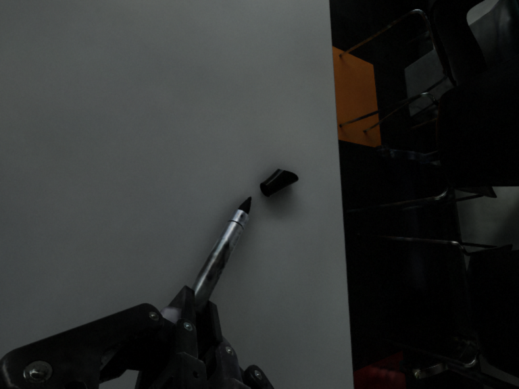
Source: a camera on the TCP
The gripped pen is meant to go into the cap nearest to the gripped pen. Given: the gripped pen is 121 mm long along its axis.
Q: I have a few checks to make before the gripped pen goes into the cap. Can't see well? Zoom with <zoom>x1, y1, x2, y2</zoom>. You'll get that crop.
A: <zoom>180, 150, 280, 250</zoom>
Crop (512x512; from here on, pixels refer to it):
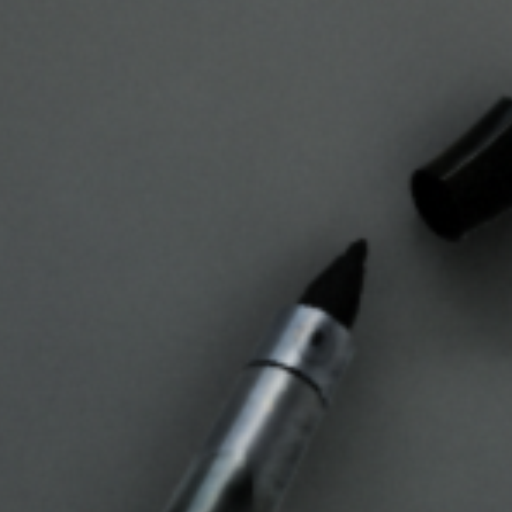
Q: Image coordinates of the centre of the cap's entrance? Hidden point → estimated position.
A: (436, 205)
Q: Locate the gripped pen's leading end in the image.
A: (363, 240)
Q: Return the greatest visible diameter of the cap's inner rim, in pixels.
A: 71 px
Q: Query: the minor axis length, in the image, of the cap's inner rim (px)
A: 34 px
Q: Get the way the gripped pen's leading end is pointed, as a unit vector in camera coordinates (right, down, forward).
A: [0.34, -0.69, 0.64]
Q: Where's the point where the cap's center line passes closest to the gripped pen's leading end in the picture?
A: (369, 246)
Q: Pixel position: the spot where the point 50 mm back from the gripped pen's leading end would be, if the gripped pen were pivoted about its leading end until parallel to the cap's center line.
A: (131, 380)
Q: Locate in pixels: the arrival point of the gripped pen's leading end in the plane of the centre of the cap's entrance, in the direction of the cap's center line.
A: (430, 199)
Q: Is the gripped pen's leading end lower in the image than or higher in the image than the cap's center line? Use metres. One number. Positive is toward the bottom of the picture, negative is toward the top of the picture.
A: -0.0015
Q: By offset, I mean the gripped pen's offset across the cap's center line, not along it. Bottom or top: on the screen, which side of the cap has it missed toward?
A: top
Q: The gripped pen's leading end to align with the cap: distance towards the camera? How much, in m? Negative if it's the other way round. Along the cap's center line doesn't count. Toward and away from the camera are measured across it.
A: 0.0008
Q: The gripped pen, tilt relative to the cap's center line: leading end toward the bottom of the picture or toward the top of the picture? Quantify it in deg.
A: Up, 24.0°
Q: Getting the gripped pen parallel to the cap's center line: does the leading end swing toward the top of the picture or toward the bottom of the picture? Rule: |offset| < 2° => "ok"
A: Down
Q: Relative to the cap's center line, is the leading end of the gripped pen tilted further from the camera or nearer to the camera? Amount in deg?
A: Further, 17.4°
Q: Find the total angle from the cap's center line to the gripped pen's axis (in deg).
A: 29.4°
